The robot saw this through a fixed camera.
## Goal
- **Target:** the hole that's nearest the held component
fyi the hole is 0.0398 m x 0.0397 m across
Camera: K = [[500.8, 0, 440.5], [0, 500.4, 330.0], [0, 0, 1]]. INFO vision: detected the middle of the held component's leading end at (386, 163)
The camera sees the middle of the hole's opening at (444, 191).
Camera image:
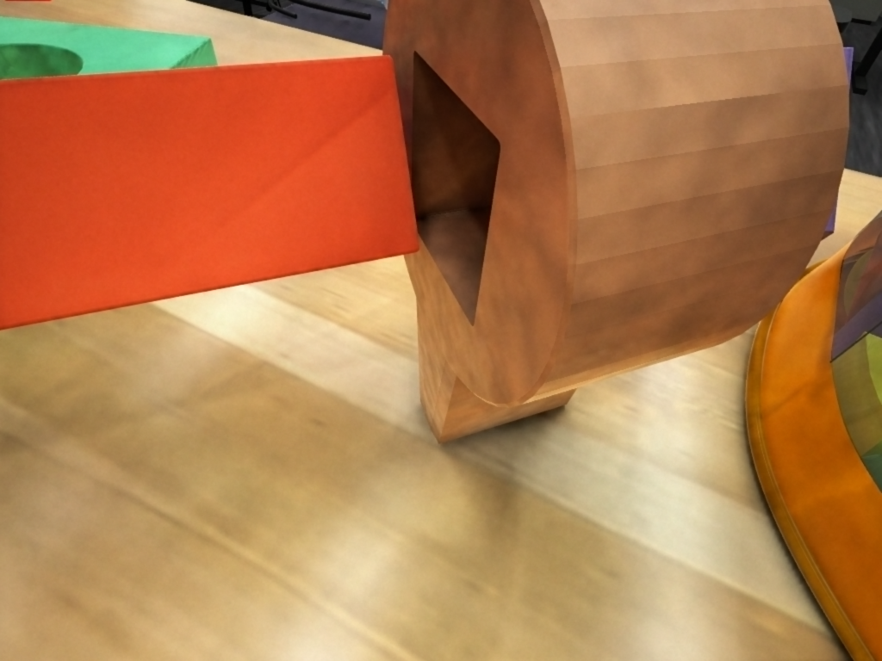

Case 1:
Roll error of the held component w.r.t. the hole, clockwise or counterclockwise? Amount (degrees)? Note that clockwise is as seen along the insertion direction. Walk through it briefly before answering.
Across its leading end, its midline runs from (372, 74) to (398, 244)
Matched to the hole, that would run from (384, 78) to (387, 230)
So it's rolled about 31° counterclockwise
Final answer: 31 degrees counterclockwise

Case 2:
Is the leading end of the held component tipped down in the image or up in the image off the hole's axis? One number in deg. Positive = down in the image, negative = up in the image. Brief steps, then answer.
Leading end at (386, 163)
50 mm back along its center line: (144, 194)
If it were straight, that would be at (144, 196)
The difference has a component of 1.5 px up in the image
At about 5.37 px/mm, that's 1.5 / 5.37 = 0.3 mm
Its rear end leans asin(0.3 / 50) = 0° that way
Final answer: 0

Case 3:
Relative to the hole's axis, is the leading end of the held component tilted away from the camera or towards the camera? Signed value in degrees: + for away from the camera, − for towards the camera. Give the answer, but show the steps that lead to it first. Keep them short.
Leading end at (386, 163)
50 mm back along its center line: (144, 194)
If it were straight, that would be at (144, 196)
The difference has a component of 0.2 px away from the camera
At about 1.0 px/mm, that's 0.2 / 1.0 = 0.2 mm
Its rear end leans asin(0.2 / 50) = 0° that way
Final answer: 0

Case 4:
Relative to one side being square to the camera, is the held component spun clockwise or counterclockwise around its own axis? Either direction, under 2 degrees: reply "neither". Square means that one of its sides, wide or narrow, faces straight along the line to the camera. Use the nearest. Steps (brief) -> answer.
Across its leading end, its midline runs from (372, 74) to (398, 244)
Square to the camera, that would run from (372, 73) to (398, 244)
So it's rolled about 1° counterclockwise
Final answer: neither

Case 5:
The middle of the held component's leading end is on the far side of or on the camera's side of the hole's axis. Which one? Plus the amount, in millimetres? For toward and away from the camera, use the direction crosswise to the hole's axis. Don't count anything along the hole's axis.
19.8 mm to the far side

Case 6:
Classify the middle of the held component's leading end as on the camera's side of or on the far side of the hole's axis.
Far side

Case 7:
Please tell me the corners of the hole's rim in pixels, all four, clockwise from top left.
(413, 49), (502, 142), (473, 328), (410, 220)

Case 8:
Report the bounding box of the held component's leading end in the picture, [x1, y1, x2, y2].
[356, 52, 422, 252]

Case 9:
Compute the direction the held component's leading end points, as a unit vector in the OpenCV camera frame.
[0.93, -0.22, 0.28]

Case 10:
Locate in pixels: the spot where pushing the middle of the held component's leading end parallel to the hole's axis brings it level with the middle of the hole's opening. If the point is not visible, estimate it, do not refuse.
(410, 160)

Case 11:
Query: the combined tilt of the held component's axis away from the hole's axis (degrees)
0
